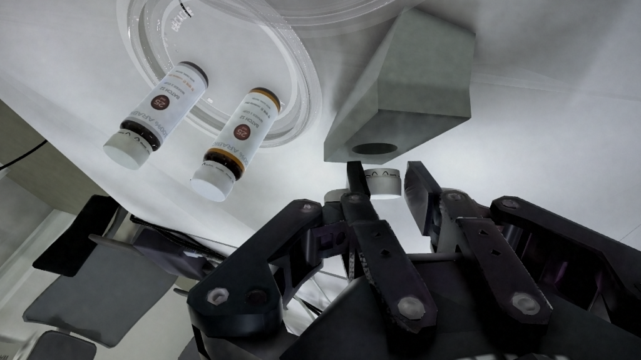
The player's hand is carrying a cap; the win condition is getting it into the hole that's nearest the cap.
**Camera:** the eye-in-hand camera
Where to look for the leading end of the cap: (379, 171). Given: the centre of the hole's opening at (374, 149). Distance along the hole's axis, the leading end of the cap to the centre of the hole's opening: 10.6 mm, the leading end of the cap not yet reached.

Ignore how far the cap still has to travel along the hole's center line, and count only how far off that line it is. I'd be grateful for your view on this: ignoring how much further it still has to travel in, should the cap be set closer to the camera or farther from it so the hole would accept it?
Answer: closer

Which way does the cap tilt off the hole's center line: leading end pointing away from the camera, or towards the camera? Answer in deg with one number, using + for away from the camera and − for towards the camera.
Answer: 0

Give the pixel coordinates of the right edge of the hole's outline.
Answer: (397, 148)

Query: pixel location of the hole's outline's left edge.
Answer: (351, 150)

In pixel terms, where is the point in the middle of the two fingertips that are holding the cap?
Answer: (380, 178)

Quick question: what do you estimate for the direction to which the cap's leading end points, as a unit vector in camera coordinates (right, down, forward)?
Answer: [0.00, -0.99, 0.16]

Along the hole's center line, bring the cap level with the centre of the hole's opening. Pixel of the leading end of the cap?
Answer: (379, 152)

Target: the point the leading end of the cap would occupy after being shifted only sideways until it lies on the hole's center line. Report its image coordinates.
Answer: (374, 169)
